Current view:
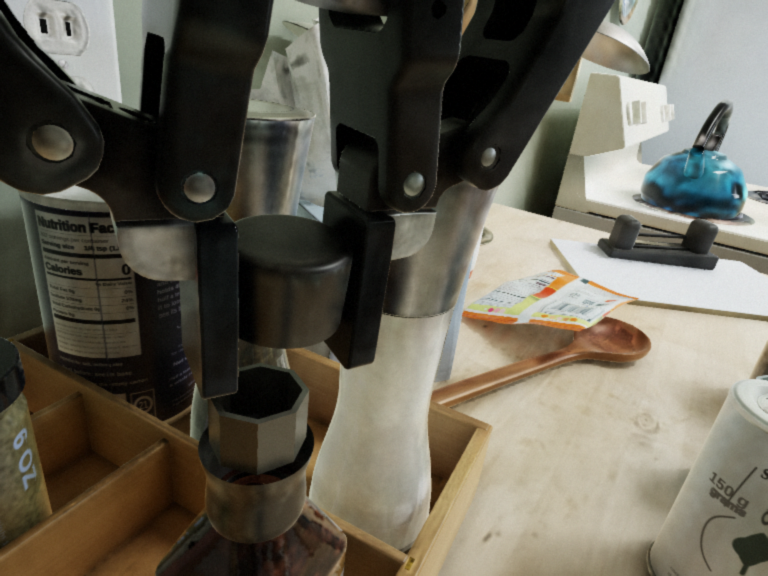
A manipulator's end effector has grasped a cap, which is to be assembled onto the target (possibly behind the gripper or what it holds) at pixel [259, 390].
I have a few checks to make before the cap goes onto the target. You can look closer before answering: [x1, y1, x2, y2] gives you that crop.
[140, 140, 460, 460]
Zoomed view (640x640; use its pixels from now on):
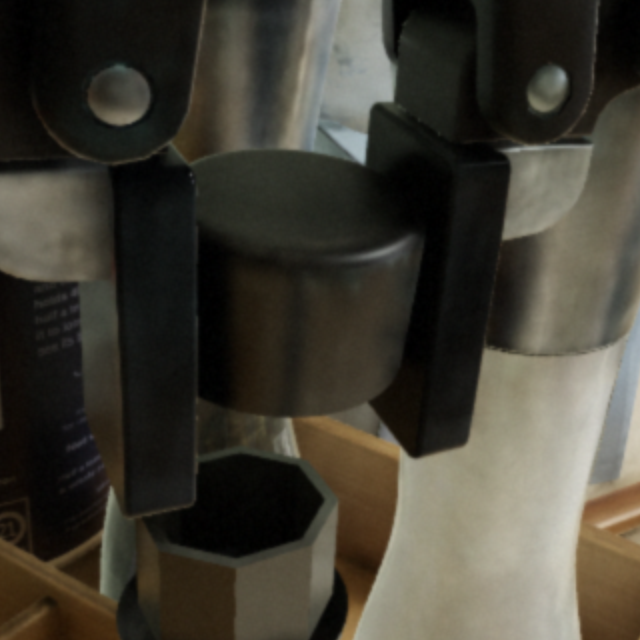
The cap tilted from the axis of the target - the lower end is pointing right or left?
Left
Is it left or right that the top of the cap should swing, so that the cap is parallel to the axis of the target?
Left
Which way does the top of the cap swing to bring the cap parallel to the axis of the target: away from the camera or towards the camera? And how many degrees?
Away, 5°
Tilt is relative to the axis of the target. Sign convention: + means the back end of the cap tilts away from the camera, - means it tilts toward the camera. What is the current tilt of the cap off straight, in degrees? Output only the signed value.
-5
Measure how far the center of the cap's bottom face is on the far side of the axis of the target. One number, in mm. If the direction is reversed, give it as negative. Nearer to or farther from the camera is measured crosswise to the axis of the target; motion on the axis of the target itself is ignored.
+6
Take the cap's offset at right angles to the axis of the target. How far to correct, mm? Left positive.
4 mm
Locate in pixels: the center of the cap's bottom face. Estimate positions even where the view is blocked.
x=283, y=345
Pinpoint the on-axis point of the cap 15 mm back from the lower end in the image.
x=293, y=225
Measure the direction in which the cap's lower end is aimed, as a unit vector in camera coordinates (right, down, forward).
[-0.17, 0.86, 0.48]
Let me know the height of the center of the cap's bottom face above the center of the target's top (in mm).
17 mm
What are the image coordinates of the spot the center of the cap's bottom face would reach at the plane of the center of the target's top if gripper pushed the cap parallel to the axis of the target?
x=278, y=467
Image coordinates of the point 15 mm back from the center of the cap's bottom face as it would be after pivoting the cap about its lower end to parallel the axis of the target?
x=287, y=220
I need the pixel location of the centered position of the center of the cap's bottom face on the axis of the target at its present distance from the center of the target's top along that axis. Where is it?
x=240, y=373
